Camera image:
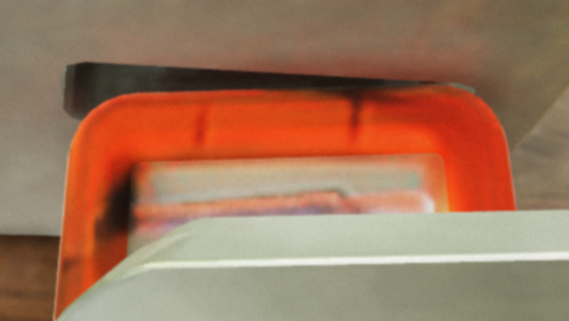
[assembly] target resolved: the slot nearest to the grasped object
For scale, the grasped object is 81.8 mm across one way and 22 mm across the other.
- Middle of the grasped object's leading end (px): (286, 106)
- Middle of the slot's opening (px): (270, 103)
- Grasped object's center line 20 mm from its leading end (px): (288, 199)
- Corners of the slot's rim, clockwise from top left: (57, 60), (483, 84), (446, 138), (64, 121)
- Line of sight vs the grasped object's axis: 60.3°
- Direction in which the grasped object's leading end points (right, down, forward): [-0.02, -0.91, 0.41]
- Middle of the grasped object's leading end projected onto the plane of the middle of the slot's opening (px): (285, 94)
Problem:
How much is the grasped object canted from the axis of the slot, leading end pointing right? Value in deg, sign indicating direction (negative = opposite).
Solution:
1.1
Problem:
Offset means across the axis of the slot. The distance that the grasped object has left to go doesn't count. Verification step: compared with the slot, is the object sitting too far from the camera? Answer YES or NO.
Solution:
NO
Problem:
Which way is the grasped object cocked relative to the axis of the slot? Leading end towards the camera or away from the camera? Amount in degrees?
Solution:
Towards, 0.8°
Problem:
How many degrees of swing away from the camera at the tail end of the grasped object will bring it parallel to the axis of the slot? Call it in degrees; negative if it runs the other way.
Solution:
-0.8
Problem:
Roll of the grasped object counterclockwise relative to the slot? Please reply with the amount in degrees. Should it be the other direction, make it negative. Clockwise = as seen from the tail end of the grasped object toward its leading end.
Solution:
11.0
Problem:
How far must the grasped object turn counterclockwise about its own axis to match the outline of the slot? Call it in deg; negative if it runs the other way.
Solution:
-11.0
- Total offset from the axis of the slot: 4.6 mm
